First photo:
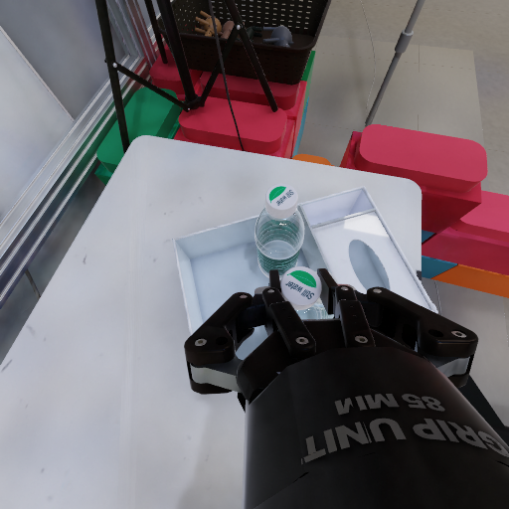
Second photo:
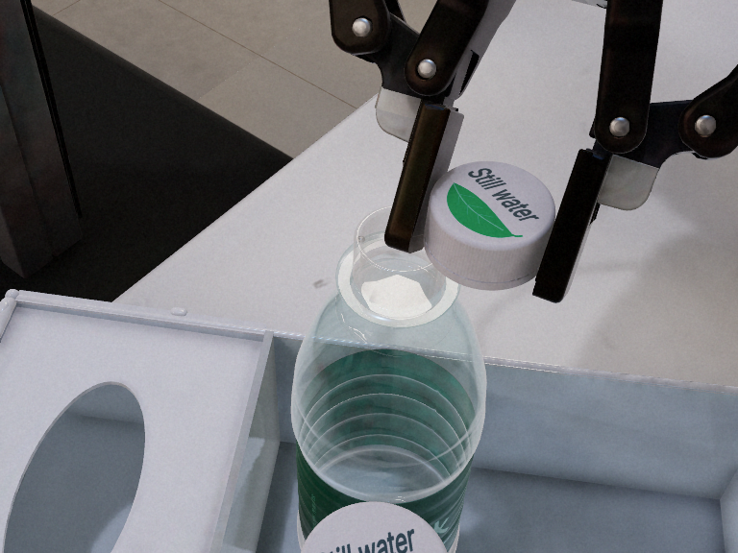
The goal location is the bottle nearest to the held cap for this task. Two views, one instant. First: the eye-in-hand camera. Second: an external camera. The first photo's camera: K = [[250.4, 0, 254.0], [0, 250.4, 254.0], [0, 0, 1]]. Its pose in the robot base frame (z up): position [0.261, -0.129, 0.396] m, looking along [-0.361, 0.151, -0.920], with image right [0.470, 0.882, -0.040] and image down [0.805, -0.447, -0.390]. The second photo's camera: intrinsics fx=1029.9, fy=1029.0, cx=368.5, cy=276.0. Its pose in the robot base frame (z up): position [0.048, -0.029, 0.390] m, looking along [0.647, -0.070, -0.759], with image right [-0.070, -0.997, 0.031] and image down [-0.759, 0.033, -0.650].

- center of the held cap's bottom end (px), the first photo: x=298, y=290
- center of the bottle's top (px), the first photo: x=323, y=284
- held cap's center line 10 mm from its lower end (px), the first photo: x=300, y=287
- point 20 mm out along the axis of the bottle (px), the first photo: x=329, y=277
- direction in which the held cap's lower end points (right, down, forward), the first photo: [0.03, 0.38, 0.92]
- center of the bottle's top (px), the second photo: x=401, y=237
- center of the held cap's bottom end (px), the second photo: x=485, y=243
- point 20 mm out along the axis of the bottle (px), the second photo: x=406, y=183
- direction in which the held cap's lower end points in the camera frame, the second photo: [-0.03, 0.66, 0.75]
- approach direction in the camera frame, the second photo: [-0.03, 0.65, 0.76]
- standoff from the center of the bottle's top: 2.7 mm
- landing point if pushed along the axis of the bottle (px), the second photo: x=484, y=250
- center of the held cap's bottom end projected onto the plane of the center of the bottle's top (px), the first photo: x=298, y=291

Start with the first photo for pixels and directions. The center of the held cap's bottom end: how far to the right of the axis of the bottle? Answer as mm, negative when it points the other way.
-21.5

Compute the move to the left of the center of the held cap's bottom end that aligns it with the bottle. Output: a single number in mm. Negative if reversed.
-21.5

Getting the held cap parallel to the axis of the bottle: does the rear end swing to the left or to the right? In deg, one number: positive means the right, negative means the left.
0

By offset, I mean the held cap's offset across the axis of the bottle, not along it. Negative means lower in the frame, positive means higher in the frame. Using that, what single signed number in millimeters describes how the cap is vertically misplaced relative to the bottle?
-5.3 mm

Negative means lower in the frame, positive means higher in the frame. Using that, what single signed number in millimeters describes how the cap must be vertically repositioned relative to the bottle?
+5.3 mm

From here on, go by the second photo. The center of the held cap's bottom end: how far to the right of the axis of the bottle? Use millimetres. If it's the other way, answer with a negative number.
22.2

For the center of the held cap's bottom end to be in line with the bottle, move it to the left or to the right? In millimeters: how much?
22.2 mm left
